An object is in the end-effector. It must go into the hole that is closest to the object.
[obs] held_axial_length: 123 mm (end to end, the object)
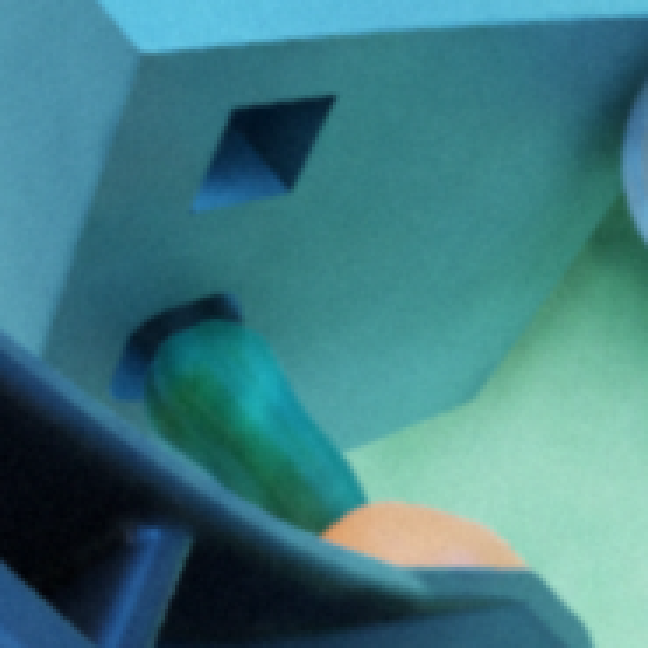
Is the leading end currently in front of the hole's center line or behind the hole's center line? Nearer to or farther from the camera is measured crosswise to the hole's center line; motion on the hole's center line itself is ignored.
in front

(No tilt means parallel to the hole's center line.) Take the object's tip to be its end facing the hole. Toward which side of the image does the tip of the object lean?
Left

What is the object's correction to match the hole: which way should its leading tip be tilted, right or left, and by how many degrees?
Right, 3 degrees

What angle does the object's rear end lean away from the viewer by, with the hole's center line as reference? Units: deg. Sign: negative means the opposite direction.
6

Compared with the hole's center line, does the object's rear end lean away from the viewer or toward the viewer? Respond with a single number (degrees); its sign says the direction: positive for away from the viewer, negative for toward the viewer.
6
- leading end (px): [177, 346]
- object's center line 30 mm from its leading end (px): [330, 534]
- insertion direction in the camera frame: [-0.58, -0.71, 0.39]
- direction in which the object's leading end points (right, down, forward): [-0.63, -0.72, 0.29]
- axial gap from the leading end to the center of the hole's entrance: 3.2 mm
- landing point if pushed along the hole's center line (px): [163, 327]
